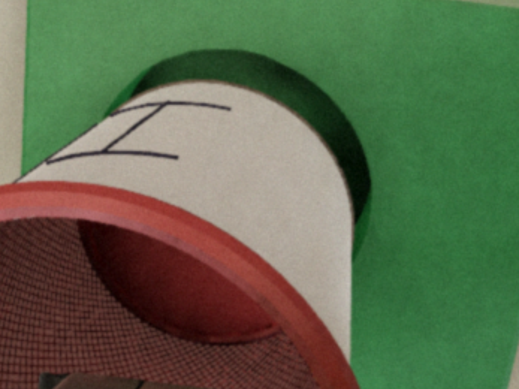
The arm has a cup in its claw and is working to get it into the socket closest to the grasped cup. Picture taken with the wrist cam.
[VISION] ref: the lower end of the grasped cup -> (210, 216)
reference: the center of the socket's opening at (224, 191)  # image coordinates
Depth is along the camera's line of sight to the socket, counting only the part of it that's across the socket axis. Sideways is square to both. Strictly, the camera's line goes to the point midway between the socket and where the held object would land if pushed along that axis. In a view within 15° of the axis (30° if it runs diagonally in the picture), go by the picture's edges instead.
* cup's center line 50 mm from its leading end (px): (162, 307)
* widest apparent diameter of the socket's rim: 289 px
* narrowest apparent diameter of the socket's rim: 264 px
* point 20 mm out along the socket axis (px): (209, 218)
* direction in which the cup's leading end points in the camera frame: [0.20, -0.25, 0.95]
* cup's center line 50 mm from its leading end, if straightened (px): (162, 306)
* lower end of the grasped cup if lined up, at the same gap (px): (216, 205)
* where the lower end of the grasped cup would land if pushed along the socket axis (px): (217, 202)

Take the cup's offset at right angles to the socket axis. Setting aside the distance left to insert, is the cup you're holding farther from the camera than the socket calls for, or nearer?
Farther
